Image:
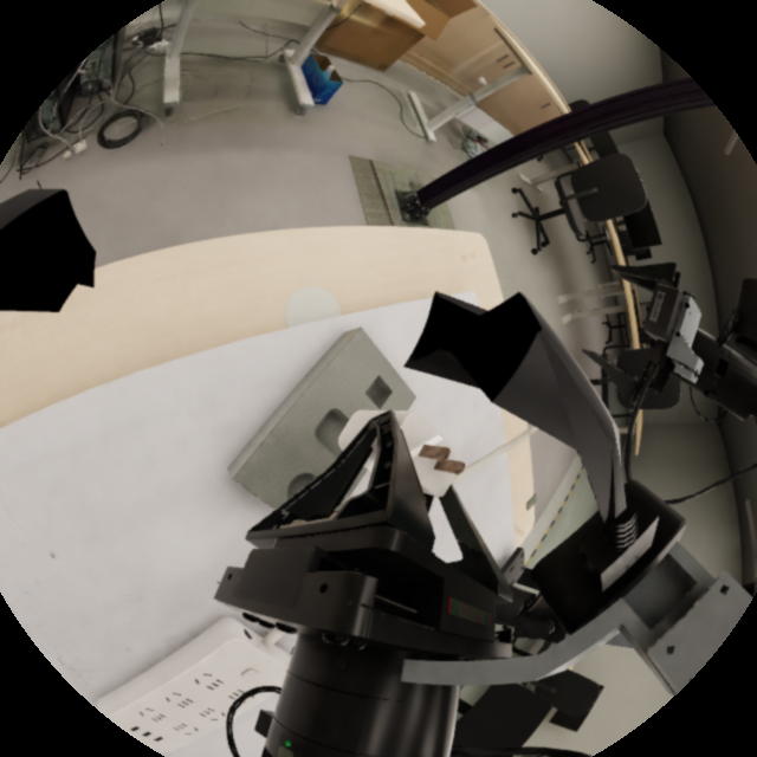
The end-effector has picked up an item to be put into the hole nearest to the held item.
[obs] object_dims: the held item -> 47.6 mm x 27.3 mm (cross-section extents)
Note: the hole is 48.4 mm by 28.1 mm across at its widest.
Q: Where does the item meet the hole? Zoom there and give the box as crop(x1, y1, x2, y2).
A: crop(270, 320, 540, 590)
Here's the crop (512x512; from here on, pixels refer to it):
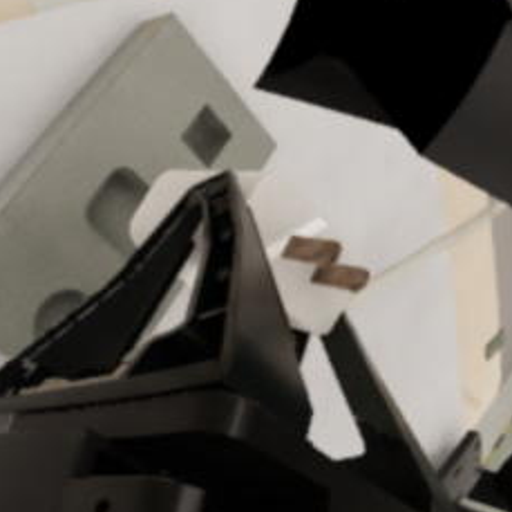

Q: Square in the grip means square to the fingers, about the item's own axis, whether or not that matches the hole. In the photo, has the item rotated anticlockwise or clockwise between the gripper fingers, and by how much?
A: It has rotated 5° anticlockwise between the fingers.

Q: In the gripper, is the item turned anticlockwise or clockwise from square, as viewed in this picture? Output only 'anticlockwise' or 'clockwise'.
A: anticlockwise

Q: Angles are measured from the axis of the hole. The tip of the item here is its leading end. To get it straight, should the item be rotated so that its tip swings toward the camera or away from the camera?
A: Toward the camera

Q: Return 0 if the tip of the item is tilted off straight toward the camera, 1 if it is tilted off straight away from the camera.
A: 1

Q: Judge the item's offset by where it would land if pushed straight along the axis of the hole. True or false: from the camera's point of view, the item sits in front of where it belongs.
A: True

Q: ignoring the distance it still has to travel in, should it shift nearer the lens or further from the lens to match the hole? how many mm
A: further from the lens, 7.8 mm

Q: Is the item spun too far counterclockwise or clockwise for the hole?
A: Counterclockwise

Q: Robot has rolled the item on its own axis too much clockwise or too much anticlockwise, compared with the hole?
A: anticlockwise

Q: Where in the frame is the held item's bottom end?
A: x=193, y=239

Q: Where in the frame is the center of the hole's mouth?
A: x=141, y=226

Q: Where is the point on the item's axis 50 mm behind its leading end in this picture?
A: x=305, y=260

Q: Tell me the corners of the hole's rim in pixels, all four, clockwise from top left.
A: x=122, y=158, x=196, y=234, x=159, y=288, x=77, y=215

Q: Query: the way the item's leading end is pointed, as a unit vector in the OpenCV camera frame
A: [-0.57, 0.07, 0.81]

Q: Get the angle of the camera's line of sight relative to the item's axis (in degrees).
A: 35°

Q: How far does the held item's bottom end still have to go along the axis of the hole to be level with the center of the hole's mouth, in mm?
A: 45.7 mm

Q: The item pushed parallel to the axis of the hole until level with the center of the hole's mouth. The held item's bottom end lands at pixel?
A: x=124, y=222

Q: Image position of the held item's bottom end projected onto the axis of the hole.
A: x=212, y=243

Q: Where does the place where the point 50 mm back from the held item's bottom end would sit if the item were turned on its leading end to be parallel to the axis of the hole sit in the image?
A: x=310, y=264
